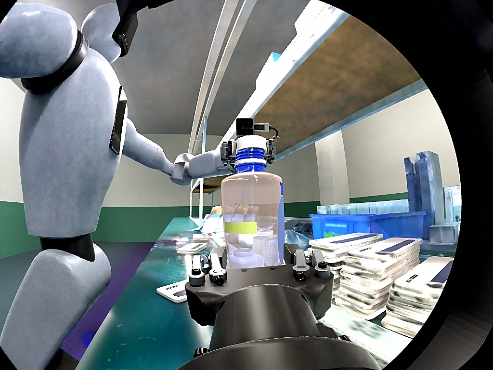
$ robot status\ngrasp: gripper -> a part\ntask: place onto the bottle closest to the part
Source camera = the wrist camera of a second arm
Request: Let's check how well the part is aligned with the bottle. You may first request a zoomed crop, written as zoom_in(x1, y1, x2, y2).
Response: zoom_in(200, 90, 300, 190)
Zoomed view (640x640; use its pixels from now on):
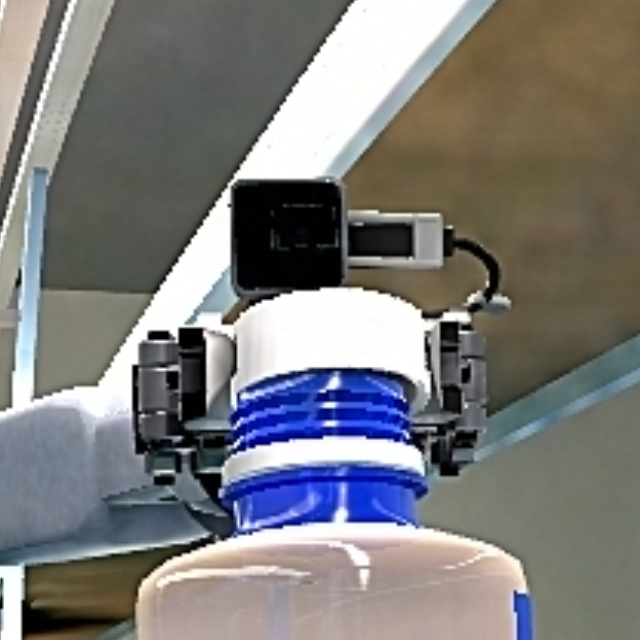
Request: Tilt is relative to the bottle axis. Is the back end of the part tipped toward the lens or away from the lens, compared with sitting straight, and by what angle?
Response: Away from the lens, 4.2°
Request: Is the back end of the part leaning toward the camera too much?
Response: No
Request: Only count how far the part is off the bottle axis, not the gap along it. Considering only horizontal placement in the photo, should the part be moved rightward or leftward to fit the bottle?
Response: It should be moved leftward.
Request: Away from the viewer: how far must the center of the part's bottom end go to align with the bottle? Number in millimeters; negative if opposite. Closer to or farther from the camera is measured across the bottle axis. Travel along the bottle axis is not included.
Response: -12
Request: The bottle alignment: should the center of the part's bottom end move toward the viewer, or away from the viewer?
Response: toward
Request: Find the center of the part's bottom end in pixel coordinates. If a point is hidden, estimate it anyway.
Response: [331, 402]
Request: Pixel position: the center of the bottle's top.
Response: [319, 395]
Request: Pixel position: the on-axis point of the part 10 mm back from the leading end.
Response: [328, 352]
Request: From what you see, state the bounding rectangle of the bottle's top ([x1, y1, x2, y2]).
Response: [233, 371, 403, 417]
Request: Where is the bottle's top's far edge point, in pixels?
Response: [320, 417]
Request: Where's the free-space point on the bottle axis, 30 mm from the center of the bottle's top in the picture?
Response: [311, 237]
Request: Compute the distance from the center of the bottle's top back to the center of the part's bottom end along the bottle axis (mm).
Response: 2
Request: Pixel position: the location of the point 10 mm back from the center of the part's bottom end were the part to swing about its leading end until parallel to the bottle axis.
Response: [328, 351]
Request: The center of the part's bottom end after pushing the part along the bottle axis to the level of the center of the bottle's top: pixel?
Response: [331, 413]
